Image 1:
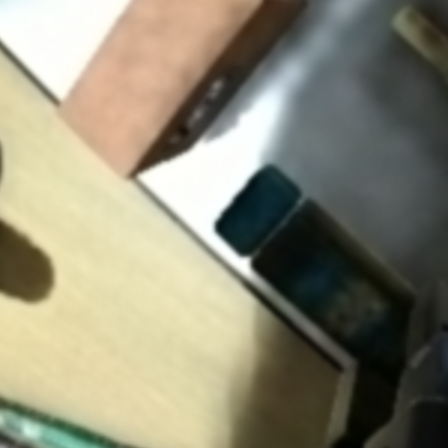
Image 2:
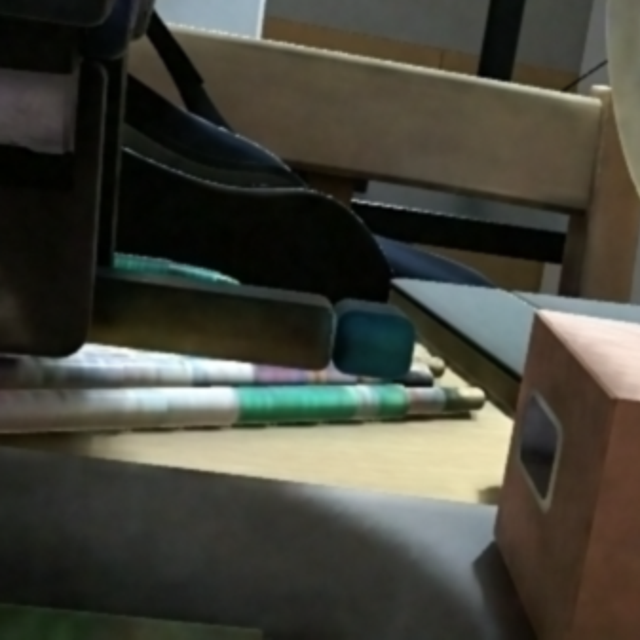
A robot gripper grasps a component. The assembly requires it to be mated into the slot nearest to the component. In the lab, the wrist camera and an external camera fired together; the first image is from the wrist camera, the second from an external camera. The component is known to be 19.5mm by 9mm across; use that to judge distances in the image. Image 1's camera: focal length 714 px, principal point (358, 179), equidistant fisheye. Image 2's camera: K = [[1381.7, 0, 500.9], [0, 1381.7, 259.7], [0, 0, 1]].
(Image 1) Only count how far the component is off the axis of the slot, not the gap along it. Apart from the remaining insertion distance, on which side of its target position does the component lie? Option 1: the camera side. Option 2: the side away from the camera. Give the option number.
1
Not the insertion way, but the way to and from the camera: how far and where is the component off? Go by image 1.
8.7 mm too close to the camera
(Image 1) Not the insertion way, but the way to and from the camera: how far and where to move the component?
8.7 mm farther from the camera
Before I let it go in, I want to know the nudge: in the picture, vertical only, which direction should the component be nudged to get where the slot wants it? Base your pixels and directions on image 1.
Up
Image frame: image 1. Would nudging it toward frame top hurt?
No
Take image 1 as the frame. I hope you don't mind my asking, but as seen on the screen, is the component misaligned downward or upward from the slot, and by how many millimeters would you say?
Downward, 8.3 mm
